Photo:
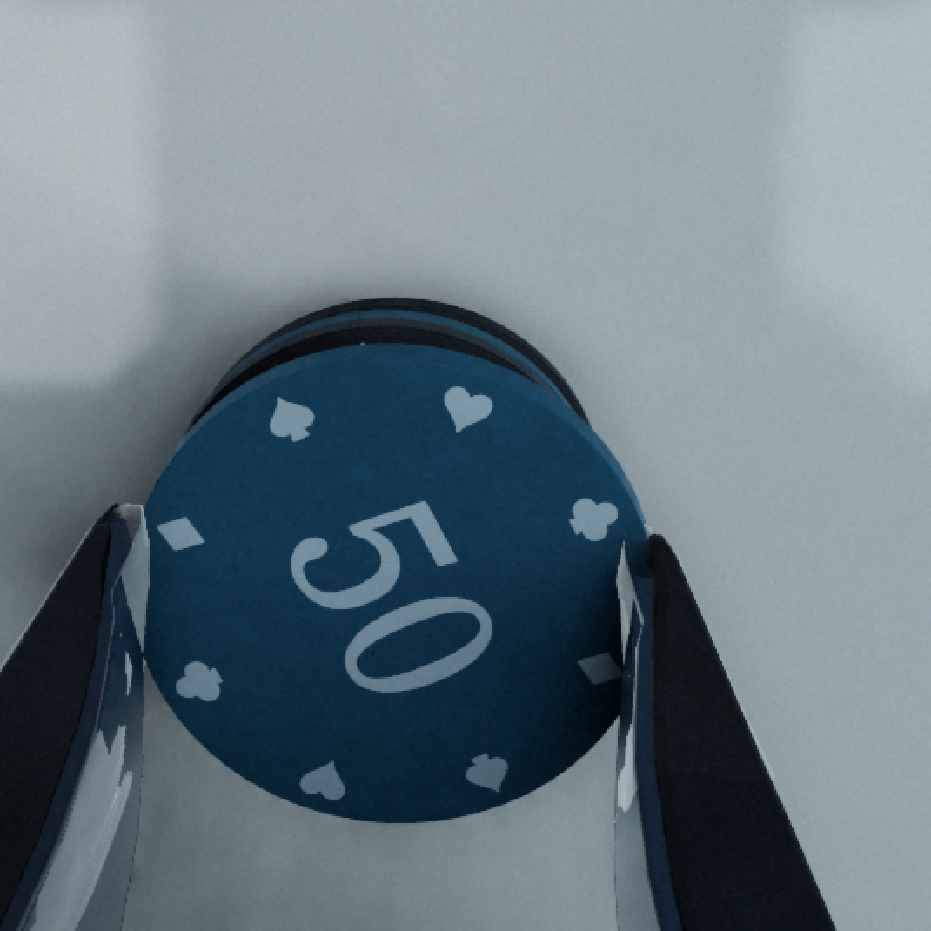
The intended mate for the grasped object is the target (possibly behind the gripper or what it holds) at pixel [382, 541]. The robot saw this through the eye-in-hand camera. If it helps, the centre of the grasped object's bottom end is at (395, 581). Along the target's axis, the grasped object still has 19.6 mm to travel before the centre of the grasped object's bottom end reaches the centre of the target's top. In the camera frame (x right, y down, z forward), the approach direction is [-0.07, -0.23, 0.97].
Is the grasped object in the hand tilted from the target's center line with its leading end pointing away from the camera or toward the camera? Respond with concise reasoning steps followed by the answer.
If it were straight, the grasped object would be seen about 25° from end-on
It's seen about 30° from end-on
Its tail end leans 30 - 25 = 5° away from the camera, so its leading end points toward the camera
Answer: Toward
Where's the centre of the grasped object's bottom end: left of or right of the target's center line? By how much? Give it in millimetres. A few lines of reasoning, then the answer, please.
Leading end at (395, 581), target at (382, 541)
Gap along the axis ≈ 19.6 mm
Pushed straight on, it lands at (393, 483)
Its miss has a component of 12.2 px right
Scale that way ≈ 11.72 px/mm
Offset = 12.2 / 11.72 = 1.0 mm
Answer: Right, 1.0 mm
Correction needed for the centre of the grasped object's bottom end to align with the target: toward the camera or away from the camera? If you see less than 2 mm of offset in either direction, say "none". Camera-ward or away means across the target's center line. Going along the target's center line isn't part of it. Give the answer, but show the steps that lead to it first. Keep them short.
Leading end at (395, 581), target at (382, 541)
Gap along the axis ≈ 19.6 mm
Pushed straight on, it lands at (393, 483)
Its miss has a component of 57.9 px toward the camera
Scale that way ≈ 10.95 px/mm
Offset = 57.9 / 10.95 = 5.3 mm
Answer: Away
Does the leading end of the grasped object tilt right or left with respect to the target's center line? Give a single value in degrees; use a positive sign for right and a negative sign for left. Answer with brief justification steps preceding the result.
Leading end at (395, 581)
10 mm back along its center line: (385, 654)
If it were straight, that would be at (397, 642)
The difference has a component of 12.0 px left
At about 14.45 px/mm, that's 12.0 / 14.45 = 0.8 mm
Its tail end leans asin(0.8 / 10) = 5° that way, so its leading end points right
Answer: 5
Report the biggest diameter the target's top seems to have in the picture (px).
451 px
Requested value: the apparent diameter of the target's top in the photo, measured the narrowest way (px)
414 px
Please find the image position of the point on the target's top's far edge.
(384, 747)
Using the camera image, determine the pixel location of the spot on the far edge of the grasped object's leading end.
(399, 800)
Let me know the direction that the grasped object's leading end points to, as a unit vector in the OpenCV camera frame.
[0.02, -0.31, 0.95]
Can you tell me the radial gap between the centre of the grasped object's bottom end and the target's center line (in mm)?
5.4 mm
